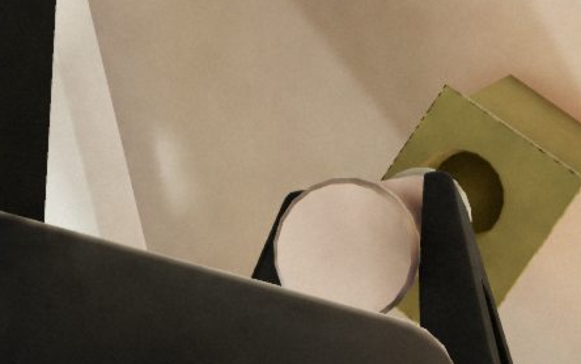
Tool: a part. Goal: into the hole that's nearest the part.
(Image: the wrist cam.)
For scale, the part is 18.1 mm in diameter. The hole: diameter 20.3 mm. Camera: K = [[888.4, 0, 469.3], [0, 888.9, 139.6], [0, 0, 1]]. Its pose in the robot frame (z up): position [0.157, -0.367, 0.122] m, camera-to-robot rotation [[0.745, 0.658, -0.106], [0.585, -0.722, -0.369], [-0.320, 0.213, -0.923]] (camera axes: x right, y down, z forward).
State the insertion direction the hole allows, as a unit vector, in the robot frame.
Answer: [0.00, -0.31, -0.95]
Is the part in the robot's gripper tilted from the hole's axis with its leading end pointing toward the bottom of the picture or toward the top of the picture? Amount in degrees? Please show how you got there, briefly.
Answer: Leading end at (422, 217)
50 mm back along its center line: (349, 249)
If it were straight, that would be at (352, 243)
The difference has a component of 6.0 px toward the bottom of the picture
At about 8.01 px/mm, that's 6.0 / 8.01 = 0.7 mm
Its back end leans asin(0.7 / 50) = 1° that way, so its leading end points toward the top of the picture
=> 1 degree up
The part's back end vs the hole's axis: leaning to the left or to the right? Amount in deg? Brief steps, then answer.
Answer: Leading end at (422, 217)
50 mm back along its center line: (349, 249)
If it were straight, that would be at (352, 243)
The difference has a component of 2.5 px to the left
At about 7.79 px/mm, that's 2.5 / 7.79 = 0.3 mm
Its back end leans asin(0.3 / 50) = 0° that way
=> 0 degrees
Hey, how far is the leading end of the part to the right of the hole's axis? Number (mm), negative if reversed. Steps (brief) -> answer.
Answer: Leading end at (422, 217), hole at (456, 196)
Gap along the axis ≈ 31.0 mm
Pushed straight in, it lands at (447, 208)
Its miss has a component of 9.0 px to the left
Scale that way ≈ 4.59 px/mm
Offset = 9.0 / 4.59 = 2.0 mm
=> -2.0
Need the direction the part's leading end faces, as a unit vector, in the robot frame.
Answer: [0.00, -0.30, -0.96]
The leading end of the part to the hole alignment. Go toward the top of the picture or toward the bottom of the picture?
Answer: up
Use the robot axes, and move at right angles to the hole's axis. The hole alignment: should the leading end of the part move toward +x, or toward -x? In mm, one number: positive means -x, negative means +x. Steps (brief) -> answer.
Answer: Move to the right ≈ 2.0 mm, along [0.75, 0.63, -0.20]
Move toward the bottom of the picture ≈ -2.5 mm, along [0.66, -0.71, 0.23]
x: 2.0 × 0.75 + -2.5 × 0.66 = -0.2 mm
=> 0.2
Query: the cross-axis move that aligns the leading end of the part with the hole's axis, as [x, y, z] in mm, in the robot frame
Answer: [-0.2, 3.0, -1.0]
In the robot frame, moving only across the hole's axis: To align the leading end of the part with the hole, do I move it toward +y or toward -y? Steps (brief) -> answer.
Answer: Move to the right ≈ 2.0 mm, along [0.75, 0.63, -0.20]
Move toward the bottom of the picture ≈ -2.5 mm, along [0.66, -0.71, 0.23]
y: 2.0 × 0.63 + -2.5 × -0.71 = 3.0 mm
=> +y
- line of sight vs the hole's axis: 8 degrees
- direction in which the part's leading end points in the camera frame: [0.13, 0.01, 0.99]
